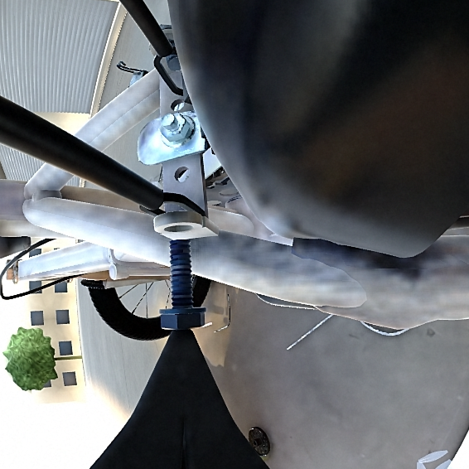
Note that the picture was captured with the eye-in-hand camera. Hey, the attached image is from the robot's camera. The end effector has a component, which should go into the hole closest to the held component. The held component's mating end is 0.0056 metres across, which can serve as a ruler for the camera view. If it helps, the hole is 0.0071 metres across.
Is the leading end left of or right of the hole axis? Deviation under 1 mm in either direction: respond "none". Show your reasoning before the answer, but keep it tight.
Leading end at (179, 241), hole at (178, 228)
Gap along the axis ≈ 2.7 mm
Pushed straight in, it lands at (179, 231)
Its miss has a component of 0.5 px right
Scale that way ≈ 3.93 px/mm
Offset = 0.5 / 3.93 = 0.1 mm
Final answer: none

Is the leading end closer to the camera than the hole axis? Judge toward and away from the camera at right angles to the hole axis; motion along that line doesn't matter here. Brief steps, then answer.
Leading end at (179, 241), hole at (178, 228)
Gap along the axis ≈ 2.7 mm
Pushed straight in, it lands at (179, 231)
Its miss has a component of 3.0 px farther from the camera
Scale that way ≈ 0.93 px/mm
Offset = 3.0 / 0.93 = 3.2 mm
Final answer: no

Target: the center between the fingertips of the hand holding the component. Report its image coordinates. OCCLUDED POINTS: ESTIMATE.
(180, 343)

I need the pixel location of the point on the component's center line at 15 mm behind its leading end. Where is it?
(182, 300)

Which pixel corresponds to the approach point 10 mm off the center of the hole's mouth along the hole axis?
(180, 268)

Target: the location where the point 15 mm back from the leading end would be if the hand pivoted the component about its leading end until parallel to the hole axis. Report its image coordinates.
(182, 300)
